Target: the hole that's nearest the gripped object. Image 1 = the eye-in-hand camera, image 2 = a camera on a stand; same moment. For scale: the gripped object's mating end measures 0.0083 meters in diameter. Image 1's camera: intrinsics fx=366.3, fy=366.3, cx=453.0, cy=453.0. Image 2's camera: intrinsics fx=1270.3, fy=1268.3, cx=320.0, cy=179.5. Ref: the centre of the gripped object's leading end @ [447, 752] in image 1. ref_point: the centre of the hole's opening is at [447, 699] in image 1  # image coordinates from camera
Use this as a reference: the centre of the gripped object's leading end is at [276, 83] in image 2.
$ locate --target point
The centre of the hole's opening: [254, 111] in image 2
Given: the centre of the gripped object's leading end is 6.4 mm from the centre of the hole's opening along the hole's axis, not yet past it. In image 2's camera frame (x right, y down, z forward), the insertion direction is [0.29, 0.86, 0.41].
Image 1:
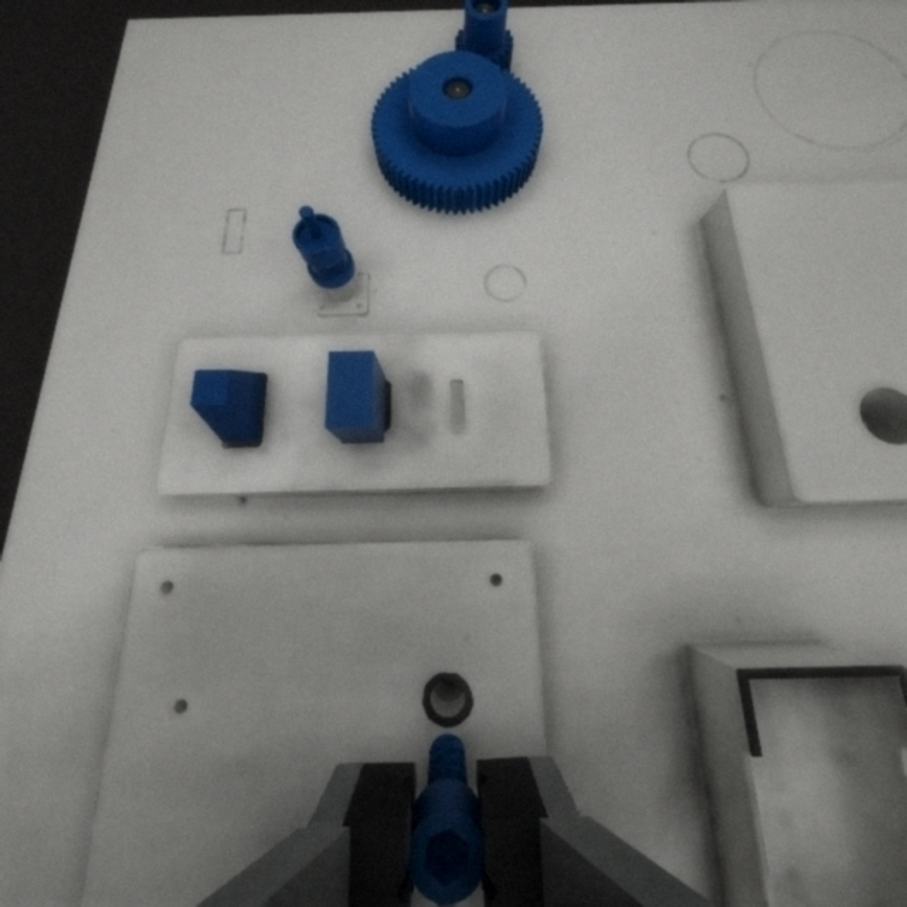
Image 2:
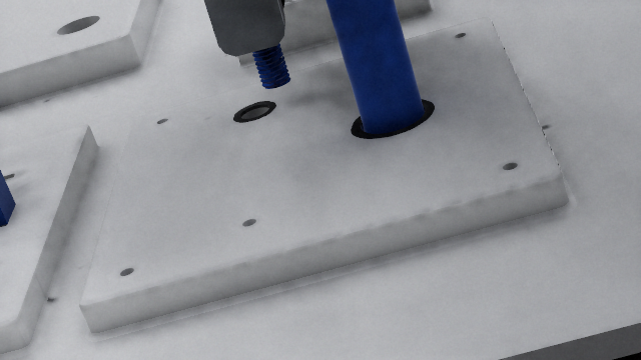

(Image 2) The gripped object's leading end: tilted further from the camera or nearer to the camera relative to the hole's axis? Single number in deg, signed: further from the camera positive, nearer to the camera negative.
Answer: -1
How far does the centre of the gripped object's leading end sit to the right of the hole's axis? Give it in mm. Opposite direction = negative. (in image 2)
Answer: 8.4
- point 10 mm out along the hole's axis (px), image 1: [446, 718]
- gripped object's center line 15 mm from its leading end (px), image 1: [446, 797]
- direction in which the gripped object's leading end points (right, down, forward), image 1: [-0.01, 0.21, 0.98]
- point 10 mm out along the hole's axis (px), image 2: [243, 79]
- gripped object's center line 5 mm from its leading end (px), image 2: [271, 66]
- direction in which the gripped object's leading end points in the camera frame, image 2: [0.28, 0.88, 0.39]
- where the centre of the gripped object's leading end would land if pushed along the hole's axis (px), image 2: [283, 103]
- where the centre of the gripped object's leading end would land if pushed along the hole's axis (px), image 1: [447, 737]
